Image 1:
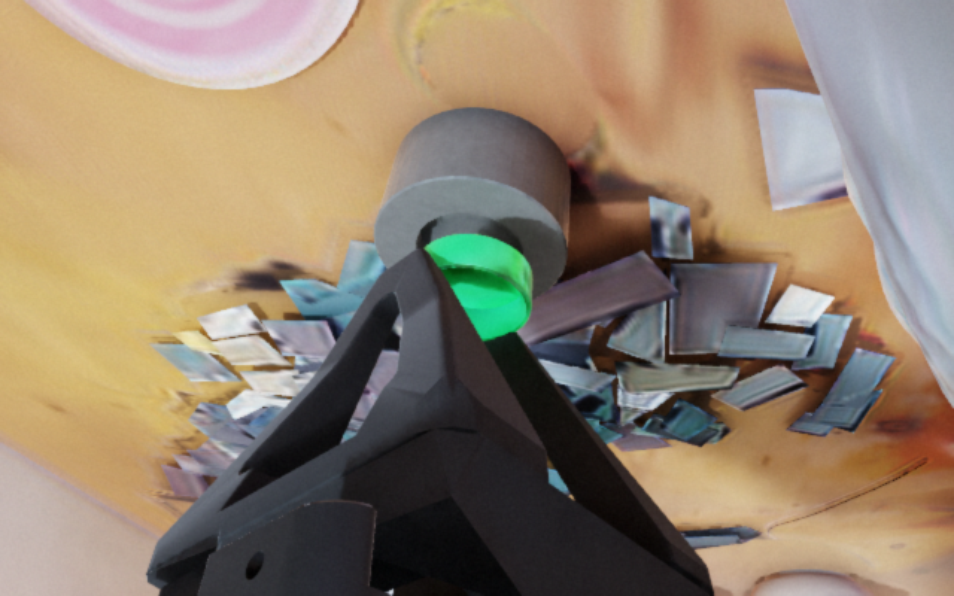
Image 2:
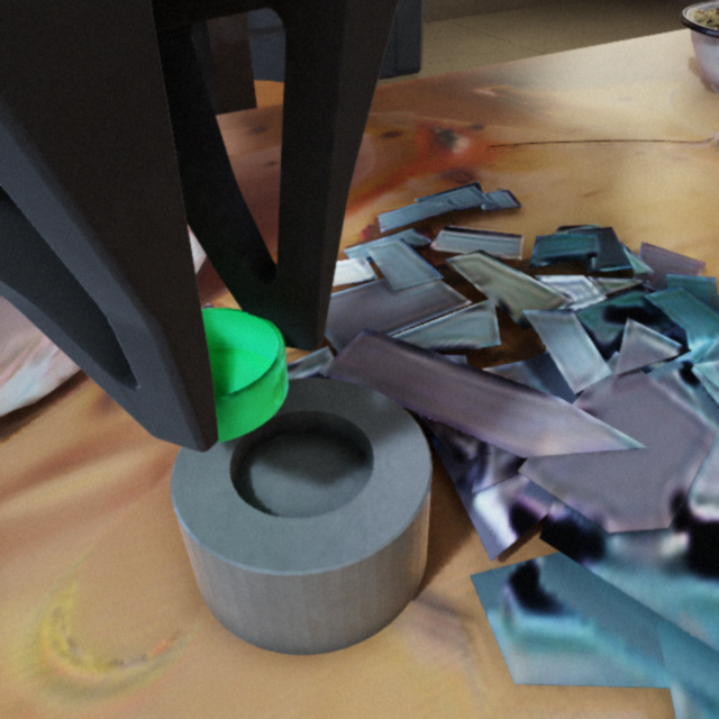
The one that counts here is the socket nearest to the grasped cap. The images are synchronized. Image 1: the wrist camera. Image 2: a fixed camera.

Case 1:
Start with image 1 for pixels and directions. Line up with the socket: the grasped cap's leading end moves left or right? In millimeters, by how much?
2 mm left
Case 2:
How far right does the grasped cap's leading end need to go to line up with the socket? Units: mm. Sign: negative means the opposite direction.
-2
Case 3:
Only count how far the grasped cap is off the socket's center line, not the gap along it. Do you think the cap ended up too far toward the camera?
Yes
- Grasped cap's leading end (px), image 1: [474, 271]
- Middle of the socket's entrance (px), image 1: [469, 252]
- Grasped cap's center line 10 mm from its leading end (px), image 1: [469, 302]
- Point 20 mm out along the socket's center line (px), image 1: [459, 306]
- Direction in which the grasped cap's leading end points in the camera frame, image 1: [0.12, -0.78, 0.61]
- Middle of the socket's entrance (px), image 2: [302, 459]
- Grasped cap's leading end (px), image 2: [214, 394]
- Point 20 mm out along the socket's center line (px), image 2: [294, 390]
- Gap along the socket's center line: 20 mm
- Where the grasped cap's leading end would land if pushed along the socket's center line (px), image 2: [229, 463]
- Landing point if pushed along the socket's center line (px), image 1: [483, 215]
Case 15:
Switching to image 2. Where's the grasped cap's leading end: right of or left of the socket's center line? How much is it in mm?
16 mm left
